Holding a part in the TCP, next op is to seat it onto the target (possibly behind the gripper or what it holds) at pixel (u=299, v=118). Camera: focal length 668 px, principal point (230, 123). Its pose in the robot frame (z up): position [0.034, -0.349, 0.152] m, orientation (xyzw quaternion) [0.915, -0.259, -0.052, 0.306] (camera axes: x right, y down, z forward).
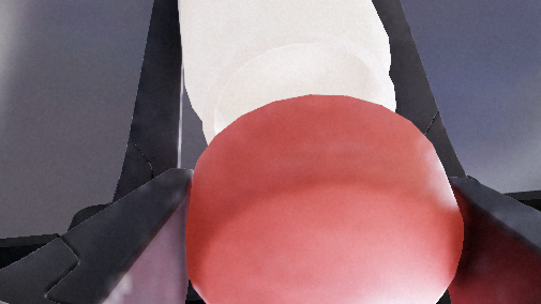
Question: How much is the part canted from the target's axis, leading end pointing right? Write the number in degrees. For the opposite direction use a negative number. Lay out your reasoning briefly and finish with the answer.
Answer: Leading end at (315, 202)
10 mm back along its center line: (320, 245)
If it were straight, that would be at (326, 247)
The difference has a component of 5.4 px left
At about 6.59 px/mm, that's 5.4 / 6.59 = 0.8 mm
Its tail end leans asin(0.8 / 10) = 5° that way, so its leading end points right
So: 5

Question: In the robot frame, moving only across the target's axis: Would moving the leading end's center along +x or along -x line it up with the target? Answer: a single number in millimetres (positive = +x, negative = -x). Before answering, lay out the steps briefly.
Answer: Move right ≈ 0.8 mm, along [0.96, -0.27, 0.00]
Move farther from the camera ≈ -7.4 mm, along [-0.27, -0.96, 0.00]
x: 0.8 × 0.96 + -7.4 × -0.27 = 2.8 mm
So: 2.8

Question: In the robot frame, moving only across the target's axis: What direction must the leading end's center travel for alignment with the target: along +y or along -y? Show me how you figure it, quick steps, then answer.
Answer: Move right ≈ 0.8 mm, along [0.96, -0.27, 0.00]
Move farther from the camera ≈ -7.4 mm, along [-0.27, -0.96, 0.00]
y: 0.8 × -0.27 + -7.4 × -0.96 = 6.9 mm
So: +y

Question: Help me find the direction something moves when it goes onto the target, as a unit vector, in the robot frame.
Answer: [0.00, 0.00, -1.00]

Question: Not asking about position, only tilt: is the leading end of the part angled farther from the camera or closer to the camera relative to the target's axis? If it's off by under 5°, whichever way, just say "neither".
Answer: neither

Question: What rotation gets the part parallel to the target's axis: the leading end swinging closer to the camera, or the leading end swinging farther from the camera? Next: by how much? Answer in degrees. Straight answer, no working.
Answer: 4° closer

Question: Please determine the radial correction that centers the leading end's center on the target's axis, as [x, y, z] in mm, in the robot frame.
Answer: [2.7, 6.9, 0.0]

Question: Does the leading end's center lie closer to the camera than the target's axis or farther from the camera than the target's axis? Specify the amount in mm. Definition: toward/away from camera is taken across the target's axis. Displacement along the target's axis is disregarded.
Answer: 7.4 mm farther

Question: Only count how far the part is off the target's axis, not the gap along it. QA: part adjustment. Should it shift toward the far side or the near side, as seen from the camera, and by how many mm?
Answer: Near side, 7.4 mm

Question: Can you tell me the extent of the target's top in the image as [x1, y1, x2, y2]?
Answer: [203, 32, 394, 190]

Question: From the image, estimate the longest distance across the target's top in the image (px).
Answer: 196

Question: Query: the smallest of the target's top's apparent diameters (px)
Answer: 155

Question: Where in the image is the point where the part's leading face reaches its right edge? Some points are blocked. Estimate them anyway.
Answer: (445, 179)

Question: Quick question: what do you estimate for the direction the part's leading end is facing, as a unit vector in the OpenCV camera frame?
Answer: [0.03, -0.56, 0.83]

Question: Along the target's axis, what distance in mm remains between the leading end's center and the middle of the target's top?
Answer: 13.8 mm
